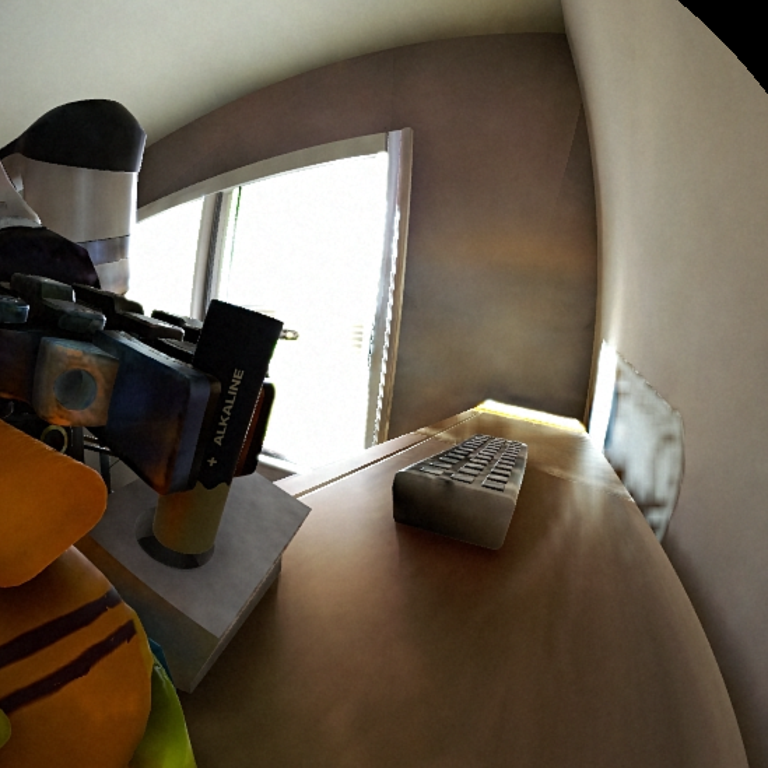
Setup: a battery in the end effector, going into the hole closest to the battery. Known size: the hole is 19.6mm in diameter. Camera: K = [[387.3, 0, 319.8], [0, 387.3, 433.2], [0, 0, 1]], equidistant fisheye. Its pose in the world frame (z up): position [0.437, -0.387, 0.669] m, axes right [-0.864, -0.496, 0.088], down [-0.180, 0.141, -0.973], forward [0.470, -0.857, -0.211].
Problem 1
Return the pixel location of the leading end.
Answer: [182, 538]

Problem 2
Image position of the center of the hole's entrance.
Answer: [175, 535]

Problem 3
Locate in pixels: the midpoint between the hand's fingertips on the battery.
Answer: [228, 438]

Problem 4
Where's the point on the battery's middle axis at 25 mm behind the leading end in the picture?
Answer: [208, 436]

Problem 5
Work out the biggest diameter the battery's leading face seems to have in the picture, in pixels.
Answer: 62

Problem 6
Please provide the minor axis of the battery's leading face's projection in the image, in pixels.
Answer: 36

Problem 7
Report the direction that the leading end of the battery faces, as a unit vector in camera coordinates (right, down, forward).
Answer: [-0.34, 0.91, 0.25]

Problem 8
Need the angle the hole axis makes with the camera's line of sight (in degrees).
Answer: 47

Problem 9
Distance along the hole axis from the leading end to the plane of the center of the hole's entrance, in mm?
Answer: 3 mm

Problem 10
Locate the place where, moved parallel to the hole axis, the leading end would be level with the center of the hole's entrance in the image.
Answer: [179, 546]

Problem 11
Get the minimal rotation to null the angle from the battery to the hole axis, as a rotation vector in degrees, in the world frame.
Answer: [-1, -11, -1]

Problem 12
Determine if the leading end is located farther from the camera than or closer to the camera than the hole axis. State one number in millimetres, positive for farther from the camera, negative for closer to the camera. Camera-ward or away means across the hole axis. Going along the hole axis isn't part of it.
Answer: -3

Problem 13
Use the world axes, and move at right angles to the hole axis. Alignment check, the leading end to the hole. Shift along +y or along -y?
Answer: -y

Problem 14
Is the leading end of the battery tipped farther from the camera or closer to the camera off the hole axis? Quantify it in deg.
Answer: 8 degrees closer

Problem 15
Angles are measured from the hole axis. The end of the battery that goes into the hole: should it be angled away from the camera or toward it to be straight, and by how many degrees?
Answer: Away from the camera, 8°

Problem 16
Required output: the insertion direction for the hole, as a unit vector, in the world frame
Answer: [0.43, 0.05, -0.90]

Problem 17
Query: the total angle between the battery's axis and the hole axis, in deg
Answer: 11
